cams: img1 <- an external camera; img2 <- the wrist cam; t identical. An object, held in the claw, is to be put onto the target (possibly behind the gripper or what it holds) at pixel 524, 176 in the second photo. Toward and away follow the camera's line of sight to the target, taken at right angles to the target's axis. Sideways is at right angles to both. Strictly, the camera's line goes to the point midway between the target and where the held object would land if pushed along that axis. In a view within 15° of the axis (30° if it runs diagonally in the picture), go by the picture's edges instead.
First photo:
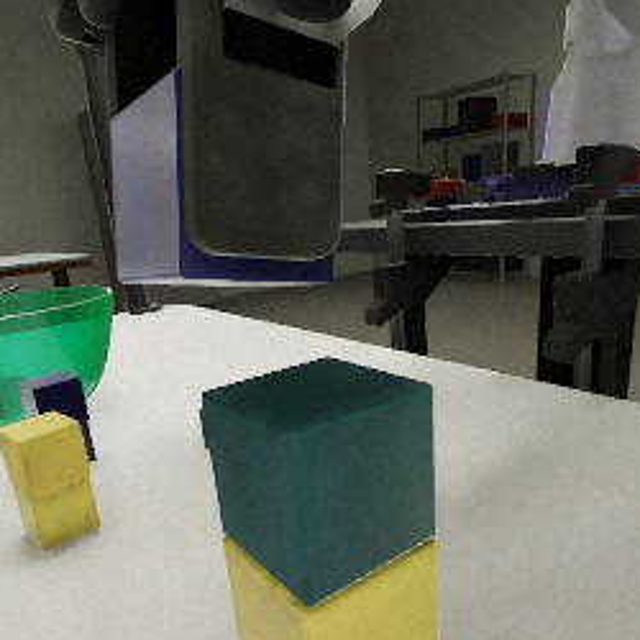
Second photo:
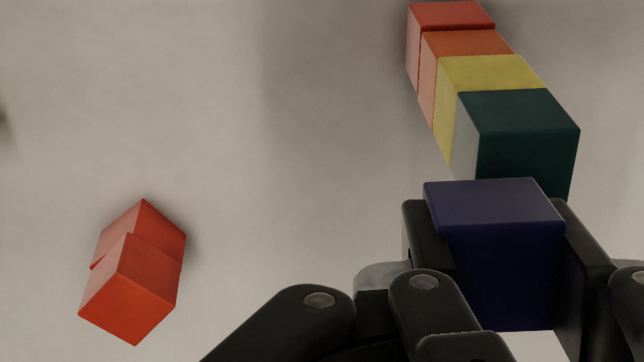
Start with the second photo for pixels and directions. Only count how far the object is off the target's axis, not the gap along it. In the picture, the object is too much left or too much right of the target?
Too much left
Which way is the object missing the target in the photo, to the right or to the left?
It's missing it to the left.
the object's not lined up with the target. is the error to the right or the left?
to the left
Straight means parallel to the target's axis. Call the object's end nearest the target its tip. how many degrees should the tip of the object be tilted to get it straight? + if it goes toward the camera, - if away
+11°
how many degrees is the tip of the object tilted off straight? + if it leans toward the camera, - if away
-11°
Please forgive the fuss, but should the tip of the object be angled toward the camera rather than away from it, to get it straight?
Yes
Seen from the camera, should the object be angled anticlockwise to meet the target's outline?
No
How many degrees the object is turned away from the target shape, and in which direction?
2° counterclockwise
